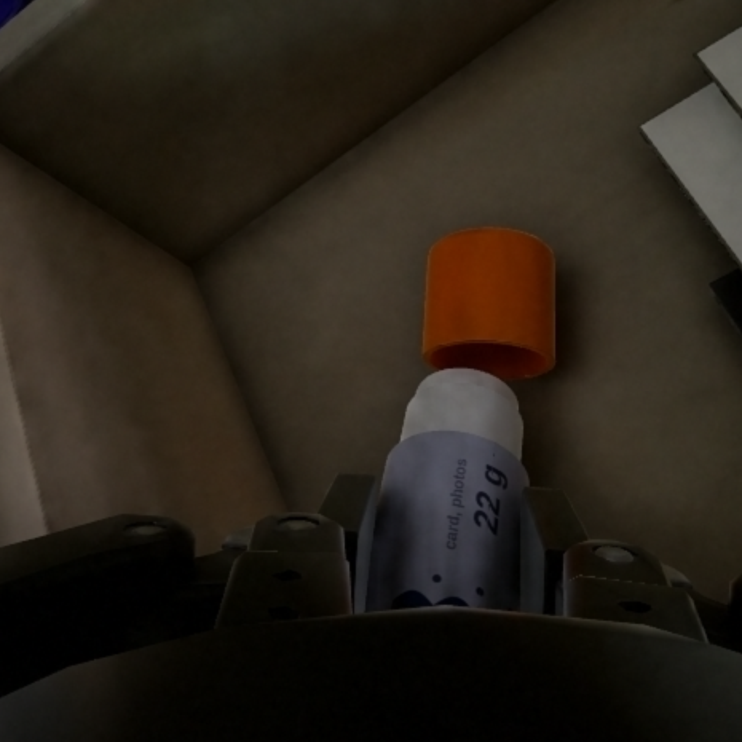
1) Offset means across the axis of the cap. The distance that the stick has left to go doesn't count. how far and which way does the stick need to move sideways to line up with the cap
4 mm right
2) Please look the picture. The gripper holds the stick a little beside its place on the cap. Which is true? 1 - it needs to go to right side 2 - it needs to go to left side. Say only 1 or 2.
1
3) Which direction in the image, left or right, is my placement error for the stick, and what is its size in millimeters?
Left, 4 mm
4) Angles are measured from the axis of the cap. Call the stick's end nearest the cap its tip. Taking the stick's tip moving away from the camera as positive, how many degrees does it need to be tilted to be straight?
-27°
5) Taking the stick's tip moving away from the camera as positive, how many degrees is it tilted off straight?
27°
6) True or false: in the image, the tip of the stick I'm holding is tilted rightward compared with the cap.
True
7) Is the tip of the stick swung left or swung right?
It's swung right.
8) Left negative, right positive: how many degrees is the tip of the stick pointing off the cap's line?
4°
